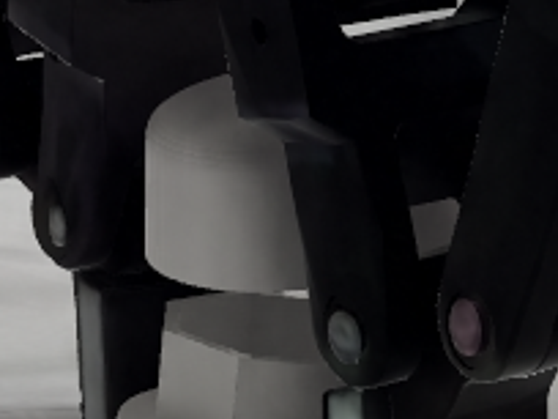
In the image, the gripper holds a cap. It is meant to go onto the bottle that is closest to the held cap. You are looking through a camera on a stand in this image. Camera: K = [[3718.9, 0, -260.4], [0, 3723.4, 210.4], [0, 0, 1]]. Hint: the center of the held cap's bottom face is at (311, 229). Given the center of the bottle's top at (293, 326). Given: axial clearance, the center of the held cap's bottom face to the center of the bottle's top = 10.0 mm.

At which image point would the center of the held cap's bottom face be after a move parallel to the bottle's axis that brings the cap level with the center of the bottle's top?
(302, 323)
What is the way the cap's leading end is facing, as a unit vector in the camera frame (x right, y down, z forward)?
[0.16, 0.93, 0.33]
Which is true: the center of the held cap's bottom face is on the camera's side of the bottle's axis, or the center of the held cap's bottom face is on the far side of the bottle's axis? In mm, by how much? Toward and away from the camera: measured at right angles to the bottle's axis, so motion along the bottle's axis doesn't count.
Far side, 1 mm
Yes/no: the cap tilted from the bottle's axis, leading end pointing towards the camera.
No
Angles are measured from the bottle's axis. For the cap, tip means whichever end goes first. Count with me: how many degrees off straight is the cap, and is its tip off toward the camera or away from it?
7 degrees, away from the camera.
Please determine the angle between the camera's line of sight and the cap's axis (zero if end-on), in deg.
69°
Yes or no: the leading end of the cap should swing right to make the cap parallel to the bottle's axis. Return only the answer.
No
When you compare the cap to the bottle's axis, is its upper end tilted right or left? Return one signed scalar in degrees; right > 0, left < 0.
-12
